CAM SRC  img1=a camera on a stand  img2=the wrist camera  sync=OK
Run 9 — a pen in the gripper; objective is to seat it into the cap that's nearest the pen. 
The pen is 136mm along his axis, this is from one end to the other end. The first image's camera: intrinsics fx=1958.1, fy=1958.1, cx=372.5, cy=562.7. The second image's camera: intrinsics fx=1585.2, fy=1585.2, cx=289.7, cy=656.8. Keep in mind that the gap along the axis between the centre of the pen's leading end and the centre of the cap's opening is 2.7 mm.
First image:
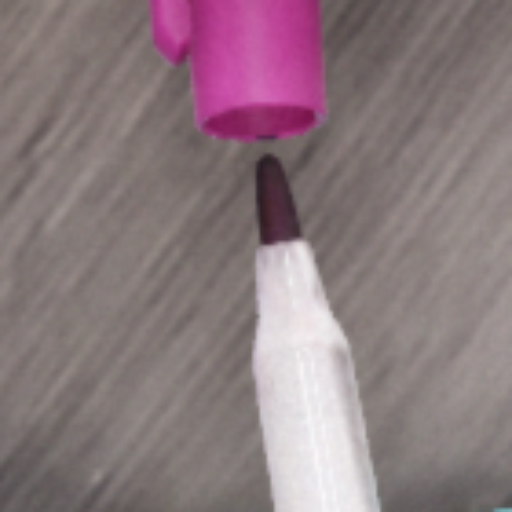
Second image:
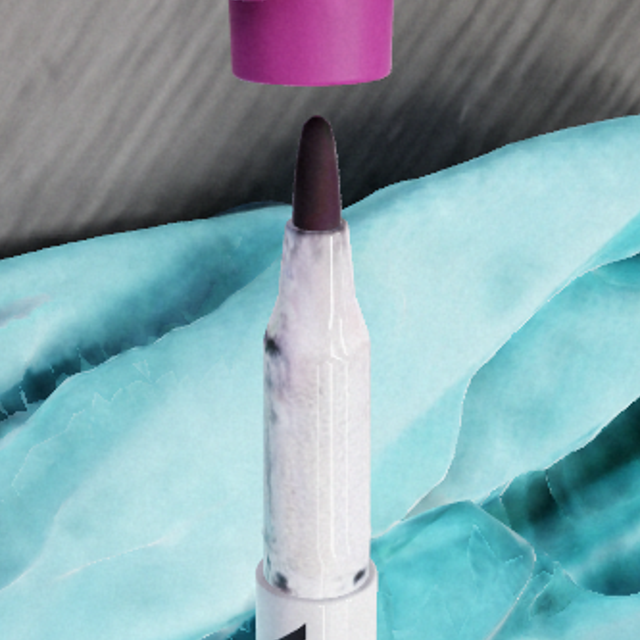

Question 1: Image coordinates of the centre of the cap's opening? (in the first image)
(261, 123)

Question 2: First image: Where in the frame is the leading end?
(266, 154)

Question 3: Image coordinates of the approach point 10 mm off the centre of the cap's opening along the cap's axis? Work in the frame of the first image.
(271, 244)

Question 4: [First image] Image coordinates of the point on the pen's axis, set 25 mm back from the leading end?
(318, 457)

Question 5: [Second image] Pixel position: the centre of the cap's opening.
(311, 75)

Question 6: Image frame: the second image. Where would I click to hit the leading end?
(316, 116)

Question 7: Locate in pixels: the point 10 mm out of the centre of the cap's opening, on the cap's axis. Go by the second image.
(311, 224)

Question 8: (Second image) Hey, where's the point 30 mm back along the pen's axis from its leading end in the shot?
(316, 500)

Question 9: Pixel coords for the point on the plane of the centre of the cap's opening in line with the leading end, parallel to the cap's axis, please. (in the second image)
(316, 75)

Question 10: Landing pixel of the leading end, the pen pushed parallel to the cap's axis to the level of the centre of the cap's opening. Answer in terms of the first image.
(264, 122)

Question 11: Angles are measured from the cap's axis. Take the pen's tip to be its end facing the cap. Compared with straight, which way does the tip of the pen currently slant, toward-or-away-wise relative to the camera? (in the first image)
Toward the camera

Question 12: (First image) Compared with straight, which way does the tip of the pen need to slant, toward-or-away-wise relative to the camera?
Away from the camera

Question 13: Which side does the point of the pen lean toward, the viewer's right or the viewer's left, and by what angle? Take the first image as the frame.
The viewer's left, 5°

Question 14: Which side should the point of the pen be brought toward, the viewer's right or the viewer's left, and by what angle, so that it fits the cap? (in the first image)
The viewer's right, 5°
